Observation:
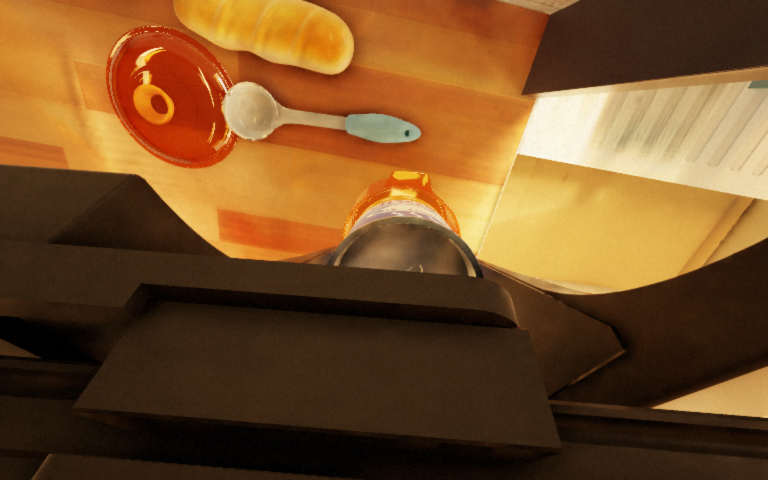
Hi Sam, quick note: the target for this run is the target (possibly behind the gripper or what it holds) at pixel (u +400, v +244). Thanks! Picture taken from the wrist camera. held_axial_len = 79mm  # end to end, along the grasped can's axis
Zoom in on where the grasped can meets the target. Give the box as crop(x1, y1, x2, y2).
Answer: crop(310, 120, 520, 330)
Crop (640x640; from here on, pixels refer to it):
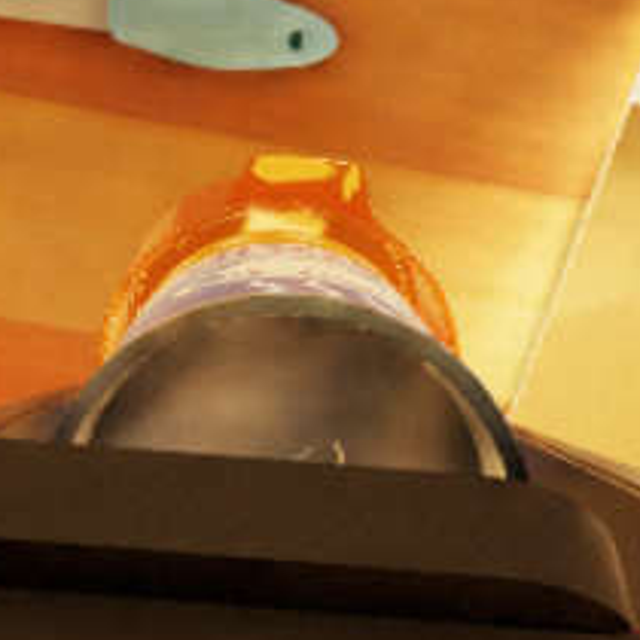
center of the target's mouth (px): (277, 379)
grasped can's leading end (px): (274, 377)
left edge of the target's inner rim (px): (106, 394)
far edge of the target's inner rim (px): (289, 519)
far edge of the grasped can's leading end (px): (286, 511)
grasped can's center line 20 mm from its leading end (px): (275, 404)
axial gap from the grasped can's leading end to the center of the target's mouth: 8.9 mm
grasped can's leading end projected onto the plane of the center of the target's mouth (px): (272, 359)
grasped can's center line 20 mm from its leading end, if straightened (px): (278, 423)

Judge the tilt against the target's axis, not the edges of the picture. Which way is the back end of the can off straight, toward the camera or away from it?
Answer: Toward the camera, by 12°.

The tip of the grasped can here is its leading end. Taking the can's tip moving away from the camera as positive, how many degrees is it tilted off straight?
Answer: 12°

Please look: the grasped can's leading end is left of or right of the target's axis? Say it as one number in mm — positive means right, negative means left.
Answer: -0.6

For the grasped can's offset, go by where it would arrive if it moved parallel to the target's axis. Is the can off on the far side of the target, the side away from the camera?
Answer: No

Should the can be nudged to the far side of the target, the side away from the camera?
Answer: Yes
